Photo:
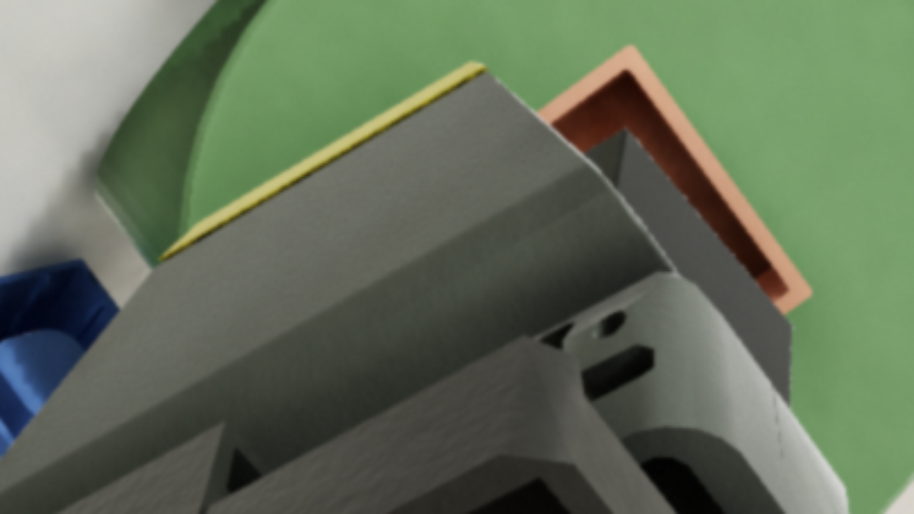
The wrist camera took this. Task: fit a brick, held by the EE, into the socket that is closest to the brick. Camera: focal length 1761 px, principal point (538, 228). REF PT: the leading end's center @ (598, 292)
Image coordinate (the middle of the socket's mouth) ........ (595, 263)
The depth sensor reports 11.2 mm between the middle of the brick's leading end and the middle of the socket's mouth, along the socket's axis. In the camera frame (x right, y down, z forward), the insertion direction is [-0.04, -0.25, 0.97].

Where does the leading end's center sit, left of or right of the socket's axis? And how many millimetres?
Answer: left, 0.4 mm

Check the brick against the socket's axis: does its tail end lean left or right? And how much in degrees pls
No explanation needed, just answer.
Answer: left, 15°

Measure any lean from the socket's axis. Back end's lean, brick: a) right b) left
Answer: b

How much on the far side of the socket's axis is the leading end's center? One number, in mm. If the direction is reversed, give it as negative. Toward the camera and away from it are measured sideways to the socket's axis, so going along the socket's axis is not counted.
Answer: 0.1

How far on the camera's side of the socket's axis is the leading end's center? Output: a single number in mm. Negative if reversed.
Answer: -0.1

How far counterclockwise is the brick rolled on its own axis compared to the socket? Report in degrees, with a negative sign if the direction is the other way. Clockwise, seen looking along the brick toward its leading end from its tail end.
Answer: 1

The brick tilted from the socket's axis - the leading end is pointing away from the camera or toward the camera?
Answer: toward

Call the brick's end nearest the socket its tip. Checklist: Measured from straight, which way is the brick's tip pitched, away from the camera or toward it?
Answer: The tip is pitched 17° toward the camera.

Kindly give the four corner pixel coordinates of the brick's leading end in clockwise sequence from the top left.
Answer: (405, 259), (626, 126), (794, 326), (574, 438)

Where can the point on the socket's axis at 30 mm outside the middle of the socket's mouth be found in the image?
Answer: (616, 342)

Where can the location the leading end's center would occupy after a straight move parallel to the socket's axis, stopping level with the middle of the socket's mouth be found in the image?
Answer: (591, 265)
